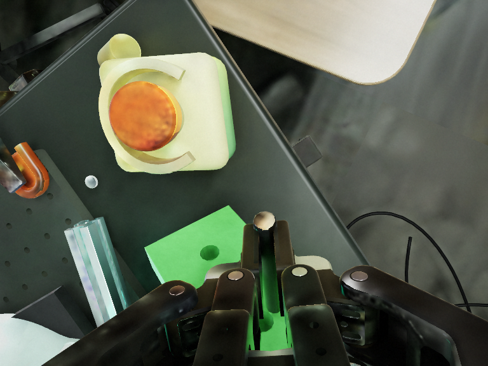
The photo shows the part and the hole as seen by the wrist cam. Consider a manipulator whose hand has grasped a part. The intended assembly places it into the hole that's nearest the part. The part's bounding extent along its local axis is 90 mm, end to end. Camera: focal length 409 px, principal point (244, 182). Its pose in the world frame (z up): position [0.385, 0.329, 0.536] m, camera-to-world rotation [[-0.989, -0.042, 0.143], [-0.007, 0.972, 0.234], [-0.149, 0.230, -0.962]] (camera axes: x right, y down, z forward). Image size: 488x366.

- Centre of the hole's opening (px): (262, 321)
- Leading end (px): (274, 306)
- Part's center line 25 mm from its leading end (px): (272, 287)
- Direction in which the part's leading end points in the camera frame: [0.11, 0.62, 0.77]
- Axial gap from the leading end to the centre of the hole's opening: 5.6 mm
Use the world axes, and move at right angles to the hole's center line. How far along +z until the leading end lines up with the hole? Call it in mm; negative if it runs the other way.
5.7
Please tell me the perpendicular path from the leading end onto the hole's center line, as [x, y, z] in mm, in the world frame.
[6.8, 3.3, 5.7]
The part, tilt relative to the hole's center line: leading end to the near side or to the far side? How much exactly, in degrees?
11° to the far side
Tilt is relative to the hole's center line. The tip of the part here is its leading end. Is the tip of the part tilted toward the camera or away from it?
away
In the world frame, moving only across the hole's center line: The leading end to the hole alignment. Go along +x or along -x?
+x
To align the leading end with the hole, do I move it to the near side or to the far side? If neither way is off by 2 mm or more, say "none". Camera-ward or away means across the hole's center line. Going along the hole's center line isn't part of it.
Near side
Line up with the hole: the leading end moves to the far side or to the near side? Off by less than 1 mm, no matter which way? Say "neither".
Near side
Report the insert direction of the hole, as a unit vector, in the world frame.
[-0.04, 0.89, -0.46]
